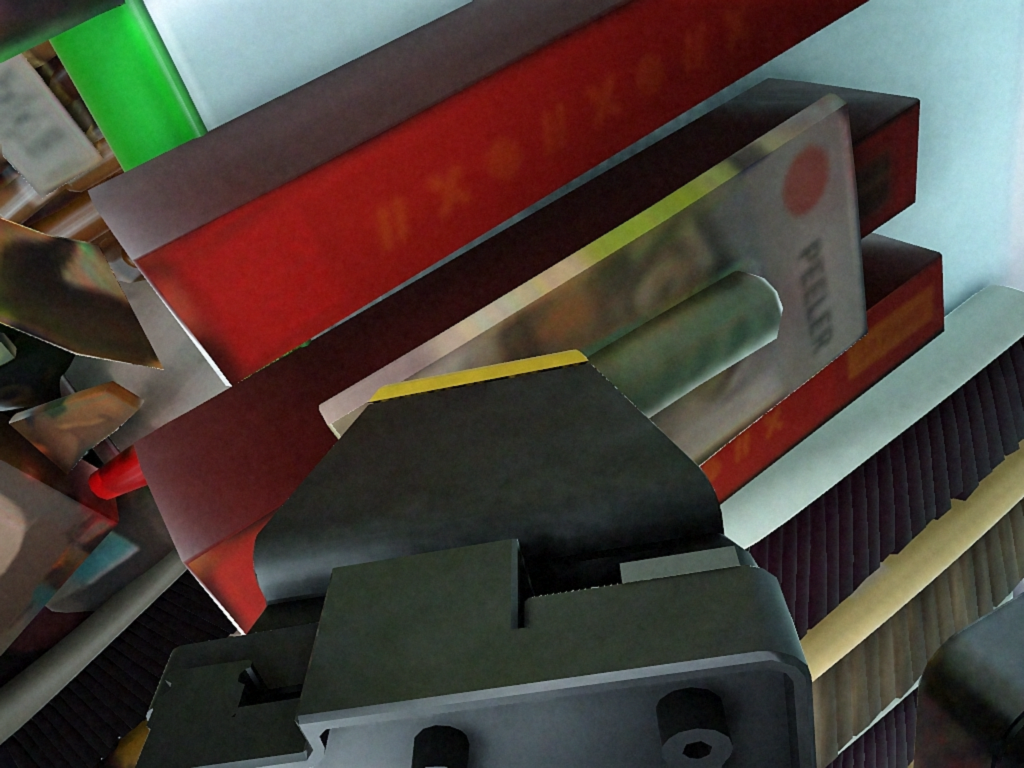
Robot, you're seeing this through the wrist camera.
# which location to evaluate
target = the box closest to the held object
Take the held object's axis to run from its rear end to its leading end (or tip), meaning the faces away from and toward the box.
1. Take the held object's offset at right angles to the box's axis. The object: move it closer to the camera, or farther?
Closer
